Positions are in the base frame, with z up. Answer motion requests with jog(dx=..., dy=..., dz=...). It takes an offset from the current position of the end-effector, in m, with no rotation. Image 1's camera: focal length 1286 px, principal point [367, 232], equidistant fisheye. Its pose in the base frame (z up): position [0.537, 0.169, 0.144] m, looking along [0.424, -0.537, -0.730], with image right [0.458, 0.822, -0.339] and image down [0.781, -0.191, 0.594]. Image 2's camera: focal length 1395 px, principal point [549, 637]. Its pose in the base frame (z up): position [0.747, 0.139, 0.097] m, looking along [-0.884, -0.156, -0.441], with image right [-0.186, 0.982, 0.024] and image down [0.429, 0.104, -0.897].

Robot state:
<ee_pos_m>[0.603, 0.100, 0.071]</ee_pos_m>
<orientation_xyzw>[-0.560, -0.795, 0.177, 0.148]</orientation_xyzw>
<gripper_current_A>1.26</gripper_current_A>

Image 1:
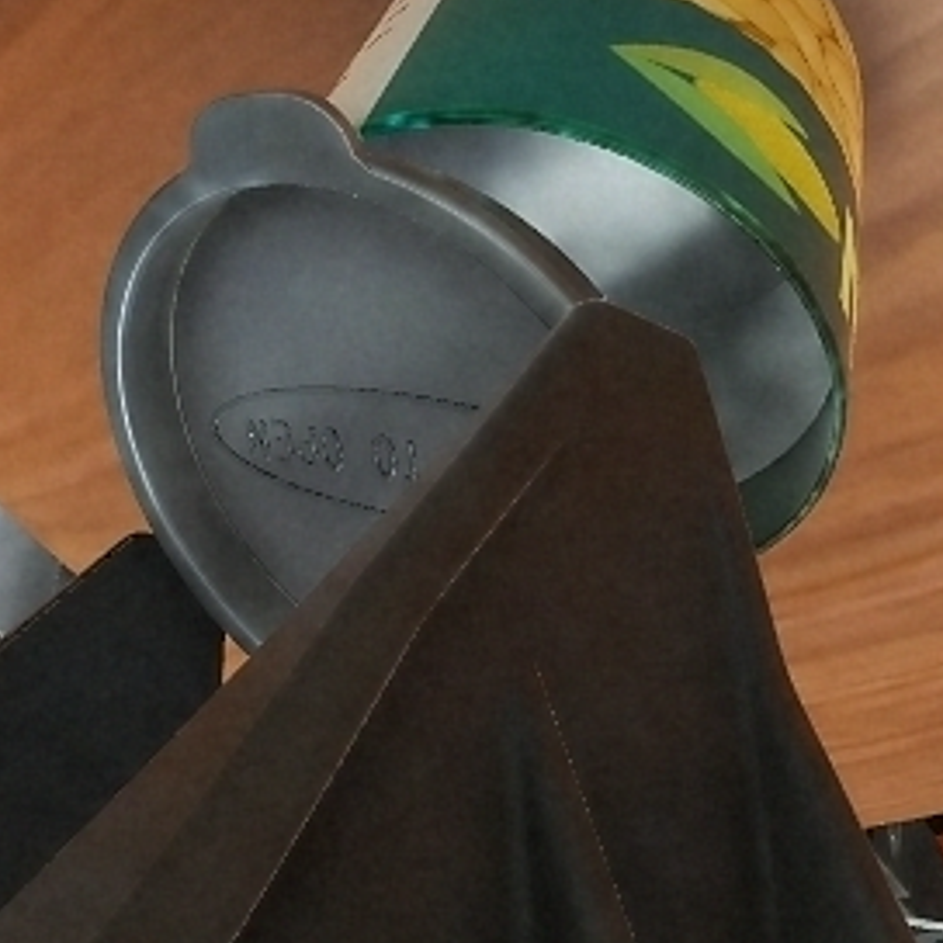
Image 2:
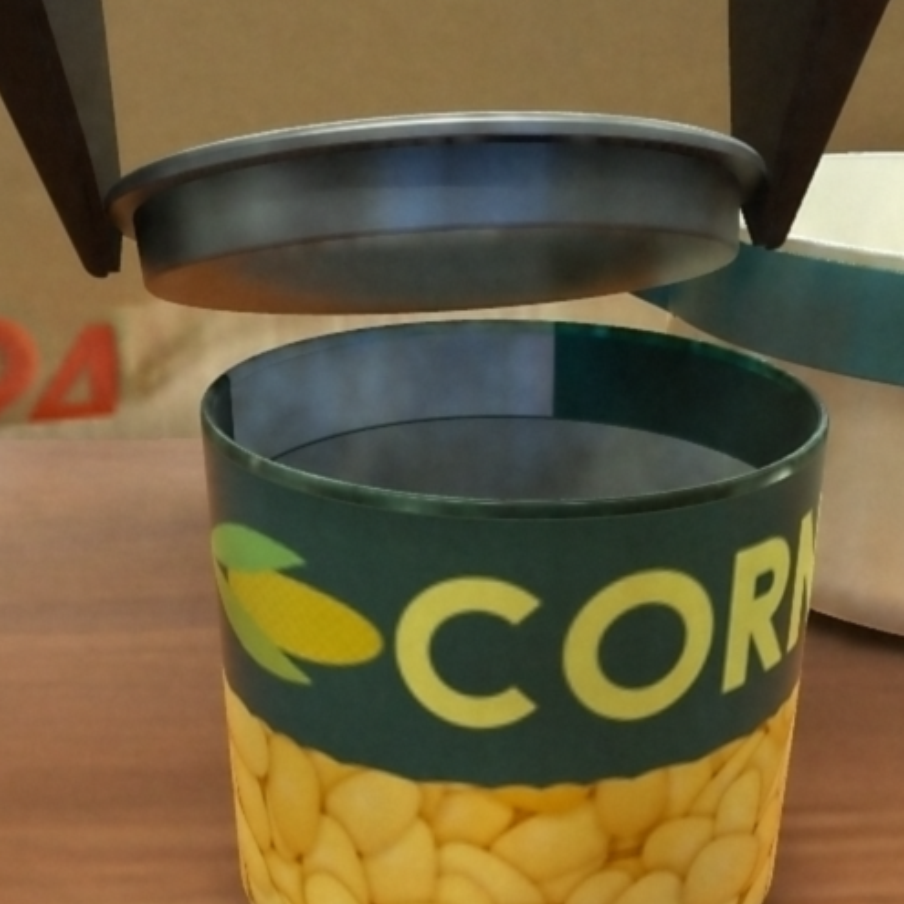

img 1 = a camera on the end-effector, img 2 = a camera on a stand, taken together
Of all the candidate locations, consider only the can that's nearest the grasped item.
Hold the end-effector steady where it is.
jog(dx=0.000, dy=0.000, dz=0.000)
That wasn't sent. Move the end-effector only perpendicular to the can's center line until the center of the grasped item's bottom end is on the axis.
jog(dx=0.003, dy=0.008, dz=0.000)
